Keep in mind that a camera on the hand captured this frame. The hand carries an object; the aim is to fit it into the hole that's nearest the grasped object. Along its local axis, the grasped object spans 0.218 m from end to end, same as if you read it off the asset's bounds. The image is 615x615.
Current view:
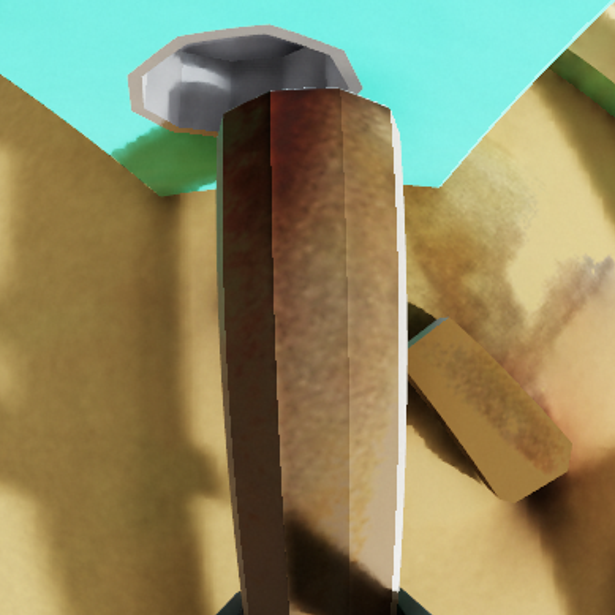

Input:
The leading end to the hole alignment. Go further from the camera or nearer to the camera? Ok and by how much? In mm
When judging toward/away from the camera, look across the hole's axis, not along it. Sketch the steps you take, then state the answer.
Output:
Leading end at [307, 129], hole at [243, 92]
Gap along the axis ≈ 3.8 mm
Pushed straight in, it lands at [307, 114]
Its miss has a component of 23.7 px further from the camera
Scale that way ≈ 2.42 px/mm
Offset = 23.7 / 2.42 = 9.8 mm
=> 9.8 mm nearer

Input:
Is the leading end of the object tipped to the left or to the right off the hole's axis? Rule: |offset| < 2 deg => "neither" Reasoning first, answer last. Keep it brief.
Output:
Leading end at [307, 129]
50 mm back along its center line: [313, 368]
If it were straight, that would be at [312, 368]
The difference has a component of 1.4 px to the right
At about 5.22 px/mm, that's 1.4 / 5.22 = 0.3 mm
Its tail end leans asin(0.3 / 50) = 0° that way
=> neither

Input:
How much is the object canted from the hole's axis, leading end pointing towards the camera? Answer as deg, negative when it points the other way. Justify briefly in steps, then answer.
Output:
If it were straight, the object would be seen about 63° from end-on
It's seen about 62° from end-on
Its tail end leans 63 - 62 = 1° nearer to the camera, so its leading end points further from the camera
=> -1

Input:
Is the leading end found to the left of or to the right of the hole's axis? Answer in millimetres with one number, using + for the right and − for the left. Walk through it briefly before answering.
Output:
Leading end at [307, 129], hole at [243, 92]
Gap along the axis ≈ 3.8 mm
Pushed straight in, it lands at [307, 114]
Its miss has a component of 64.2 px to the right
Scale that way ≈ 5.39 px/mm
Offset = 64.2 / 5.39 = 11.9 mm
=> 11.9
